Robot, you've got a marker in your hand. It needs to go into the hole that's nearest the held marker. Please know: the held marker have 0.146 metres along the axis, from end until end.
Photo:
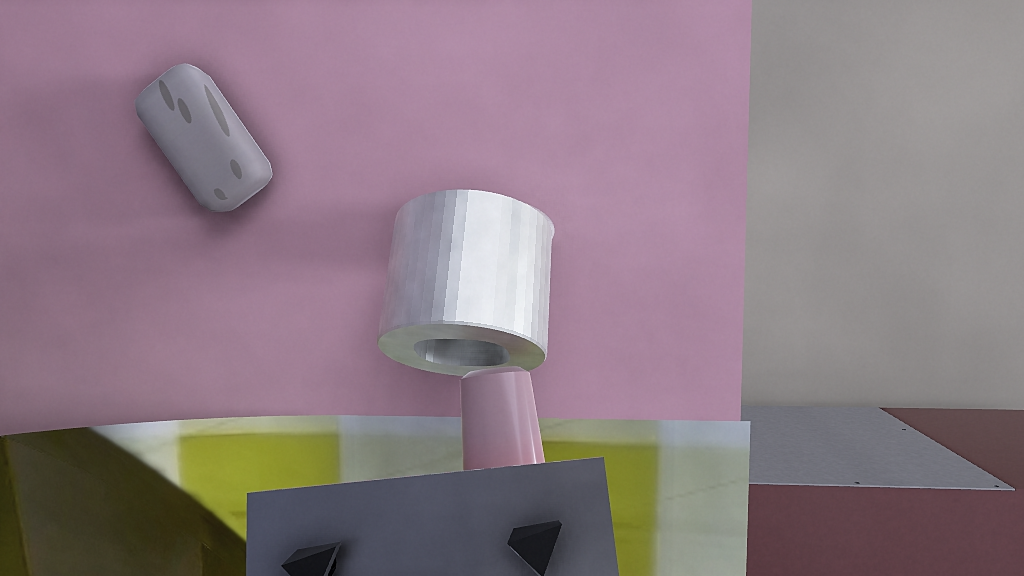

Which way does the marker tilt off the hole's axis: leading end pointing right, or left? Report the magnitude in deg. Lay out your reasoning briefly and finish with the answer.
Leading end at (494, 370)
10 mm back along its center line: (498, 414)
If it were straight, that would be at (491, 414)
The difference has a component of 8.1 px right
At about 4.47 px/mm, that's 8.1 / 4.47 = 1.8 mm
Its rear end leans asin(1.8 / 10) = 10° that way, so its leading end points left
=> 10° left
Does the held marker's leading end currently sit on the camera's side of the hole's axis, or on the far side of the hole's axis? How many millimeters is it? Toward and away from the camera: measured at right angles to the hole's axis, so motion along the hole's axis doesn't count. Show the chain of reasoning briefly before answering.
Leading end at (494, 370), hole at (462, 353)
Gap along the axis ≈ 4.5 mm
Pushed straight in, it lands at (495, 351)
Its miss has a component of 4.2 px towards the camera
Scale that way ≈ 1.31 px/mm
Offset = 4.2 / 1.31 = 3.2 mm
=> 3.2 mm to the camera's side
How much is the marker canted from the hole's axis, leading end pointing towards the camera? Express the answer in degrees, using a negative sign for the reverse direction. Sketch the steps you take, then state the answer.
If it were straight, the marker would be seen about 74° from end-on
It's seen about 83° from end-on
Its rear end leans 83 - 74 = 9° away from the camera, so its leading end points towards the camera
=> 9
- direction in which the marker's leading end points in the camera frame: [-0.11, -0.96, 0.24]
